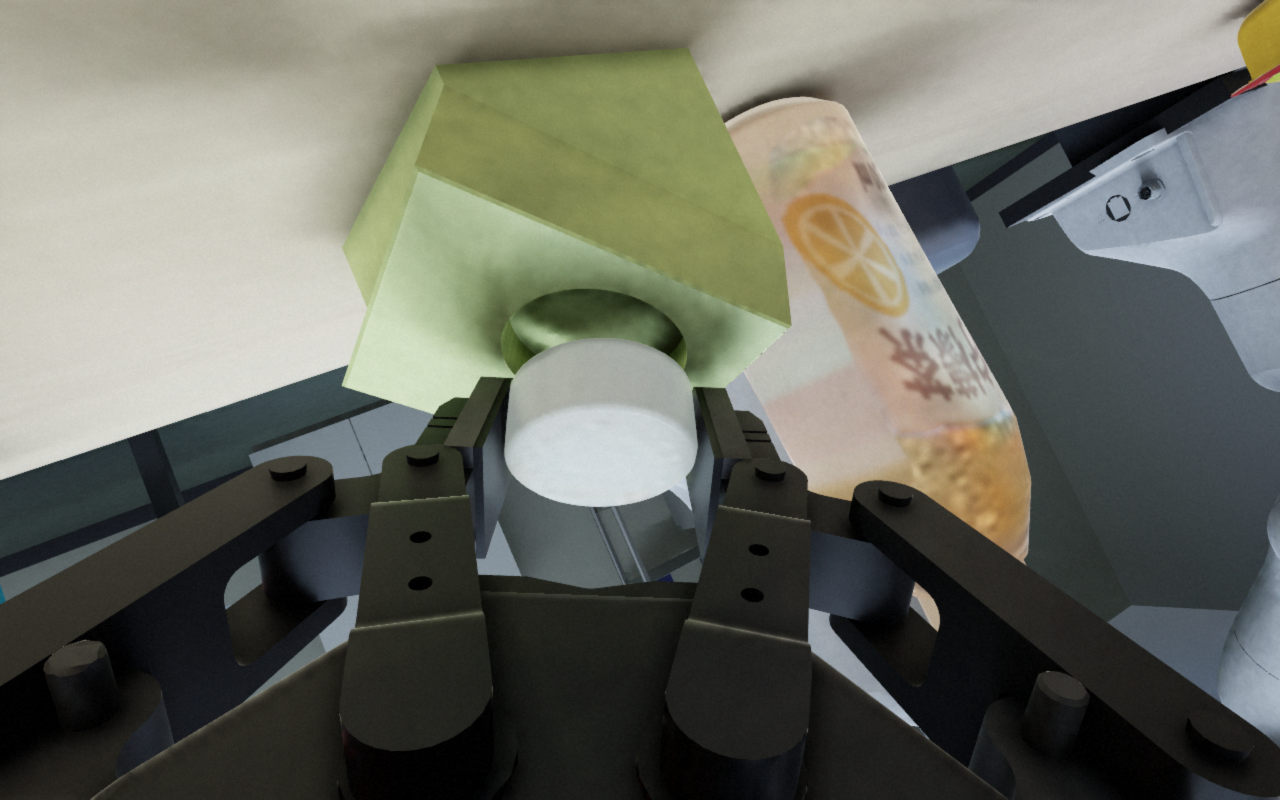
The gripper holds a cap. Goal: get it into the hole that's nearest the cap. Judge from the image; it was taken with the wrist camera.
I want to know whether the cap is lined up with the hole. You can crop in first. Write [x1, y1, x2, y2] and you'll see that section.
[410, 190, 740, 520]
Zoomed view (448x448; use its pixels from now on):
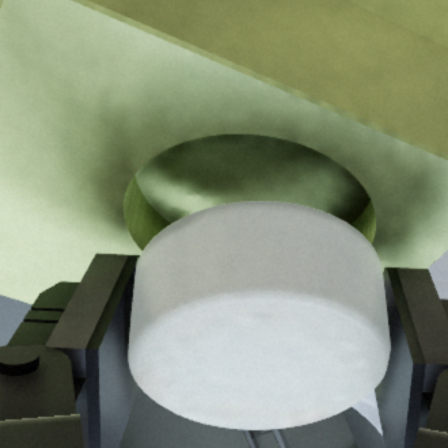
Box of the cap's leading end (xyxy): [134, 197, 381, 346]
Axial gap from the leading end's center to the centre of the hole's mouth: 8.3 mm
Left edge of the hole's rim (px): [122, 210]

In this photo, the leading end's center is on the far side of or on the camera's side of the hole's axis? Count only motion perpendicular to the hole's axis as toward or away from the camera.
Far side
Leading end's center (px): [259, 279]
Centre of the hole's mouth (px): [249, 223]
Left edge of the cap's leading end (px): [133, 275]
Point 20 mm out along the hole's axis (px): [238, 328]

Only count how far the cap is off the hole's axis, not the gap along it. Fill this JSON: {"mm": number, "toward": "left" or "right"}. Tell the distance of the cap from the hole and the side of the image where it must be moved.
{"mm": 2.3, "toward": "left"}

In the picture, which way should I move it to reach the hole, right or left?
left
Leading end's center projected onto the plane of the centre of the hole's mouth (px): [262, 238]

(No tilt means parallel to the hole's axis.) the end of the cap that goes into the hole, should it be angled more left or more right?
right

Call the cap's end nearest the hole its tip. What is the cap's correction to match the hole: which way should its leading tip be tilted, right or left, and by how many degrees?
Right, 5 degrees
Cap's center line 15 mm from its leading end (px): [260, 360]
